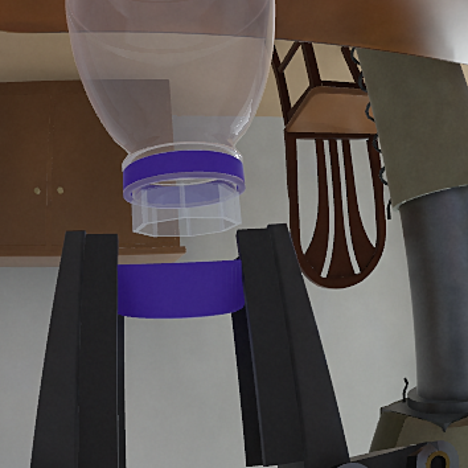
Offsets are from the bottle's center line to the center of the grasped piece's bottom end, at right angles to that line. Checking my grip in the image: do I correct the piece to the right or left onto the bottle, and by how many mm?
Right, 2.8 mm

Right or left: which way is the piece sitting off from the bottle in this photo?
left

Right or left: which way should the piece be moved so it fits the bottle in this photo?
right

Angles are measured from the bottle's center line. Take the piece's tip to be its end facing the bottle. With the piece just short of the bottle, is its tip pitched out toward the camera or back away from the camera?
Out toward the camera
